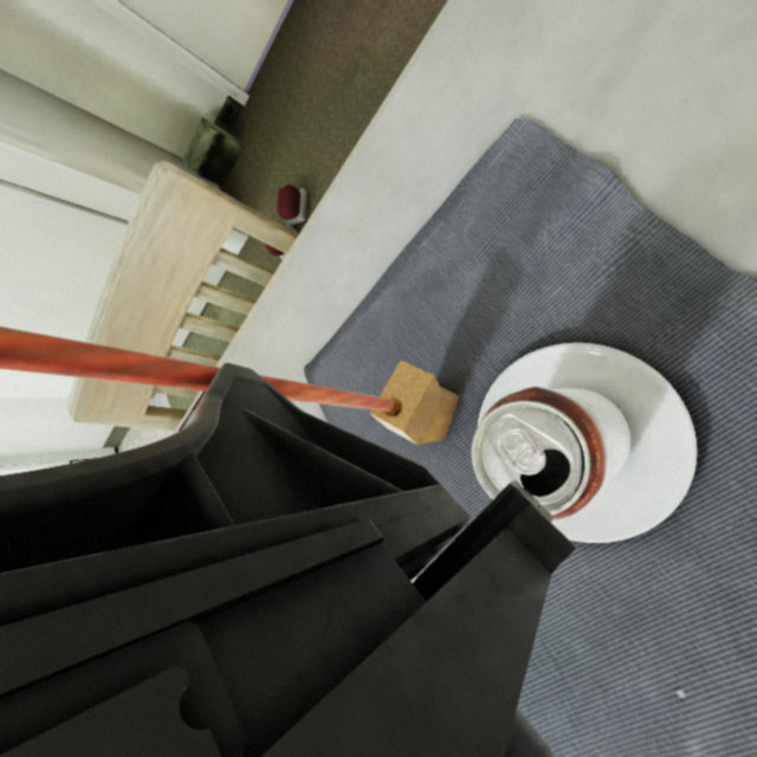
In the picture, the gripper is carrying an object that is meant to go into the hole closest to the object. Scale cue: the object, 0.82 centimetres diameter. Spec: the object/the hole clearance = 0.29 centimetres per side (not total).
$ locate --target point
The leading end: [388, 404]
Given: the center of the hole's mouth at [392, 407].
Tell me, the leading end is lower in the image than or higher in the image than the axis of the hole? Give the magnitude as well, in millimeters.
Lower, 2.9 mm

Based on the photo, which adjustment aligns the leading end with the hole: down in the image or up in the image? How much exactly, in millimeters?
Up, 2.9 mm

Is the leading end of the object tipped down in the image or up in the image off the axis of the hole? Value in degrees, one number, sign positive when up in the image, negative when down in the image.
11

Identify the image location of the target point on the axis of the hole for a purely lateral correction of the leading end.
[386, 400]

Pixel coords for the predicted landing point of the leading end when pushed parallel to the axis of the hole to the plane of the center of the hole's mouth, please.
[393, 410]

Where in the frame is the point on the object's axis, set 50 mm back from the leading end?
[353, 399]

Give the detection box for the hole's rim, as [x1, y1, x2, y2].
[382, 397, 402, 416]

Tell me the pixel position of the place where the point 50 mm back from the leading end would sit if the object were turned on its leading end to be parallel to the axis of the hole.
[365, 380]

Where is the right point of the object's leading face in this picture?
[393, 404]

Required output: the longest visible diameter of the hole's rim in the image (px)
20 px

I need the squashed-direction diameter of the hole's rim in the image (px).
19 px

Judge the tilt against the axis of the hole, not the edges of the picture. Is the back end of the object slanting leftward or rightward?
It slants leftward.

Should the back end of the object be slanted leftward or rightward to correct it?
It should be slanted rightward.
